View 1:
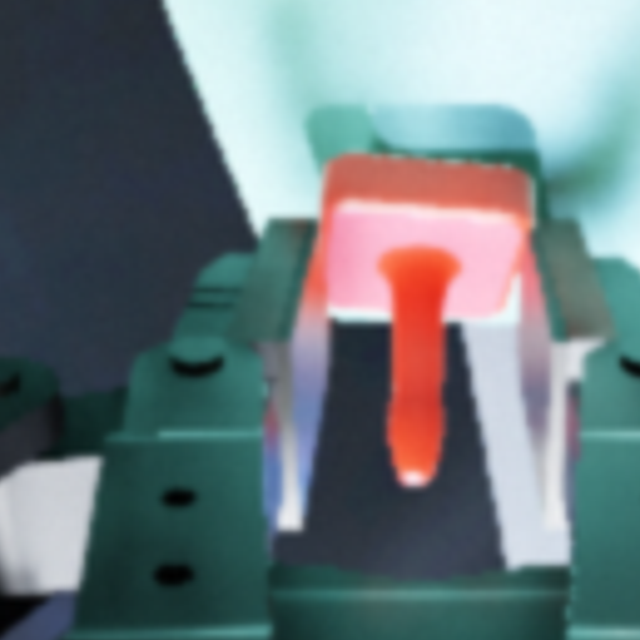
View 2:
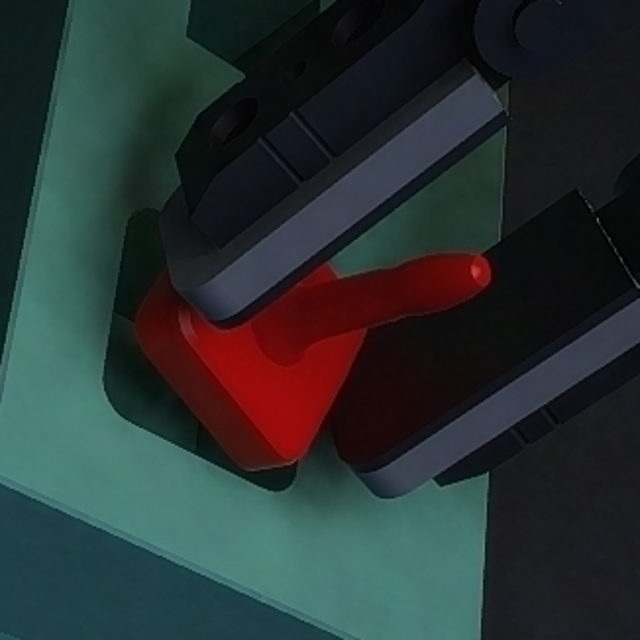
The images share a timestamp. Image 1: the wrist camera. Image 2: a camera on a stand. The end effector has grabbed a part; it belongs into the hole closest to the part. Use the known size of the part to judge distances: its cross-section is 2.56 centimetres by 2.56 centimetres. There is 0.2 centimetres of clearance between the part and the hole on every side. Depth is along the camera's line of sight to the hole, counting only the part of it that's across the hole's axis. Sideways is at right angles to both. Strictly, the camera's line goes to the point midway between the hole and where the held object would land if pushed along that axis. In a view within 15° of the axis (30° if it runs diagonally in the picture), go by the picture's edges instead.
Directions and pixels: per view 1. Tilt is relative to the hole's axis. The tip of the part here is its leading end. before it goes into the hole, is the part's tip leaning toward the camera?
yes
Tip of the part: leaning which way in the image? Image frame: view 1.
Left
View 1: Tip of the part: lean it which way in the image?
Right
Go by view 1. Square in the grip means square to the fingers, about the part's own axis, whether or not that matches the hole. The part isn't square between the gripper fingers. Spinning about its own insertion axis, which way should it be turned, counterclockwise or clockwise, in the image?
counterclockwise
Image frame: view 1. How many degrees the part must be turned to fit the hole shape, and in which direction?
18.7° counterclockwise
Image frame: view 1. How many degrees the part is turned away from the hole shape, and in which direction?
18.7° clockwise
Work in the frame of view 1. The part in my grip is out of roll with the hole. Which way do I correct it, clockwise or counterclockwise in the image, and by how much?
Counterclockwise, by 18.7°.
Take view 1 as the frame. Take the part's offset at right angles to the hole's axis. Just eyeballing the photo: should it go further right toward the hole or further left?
It should go further right.
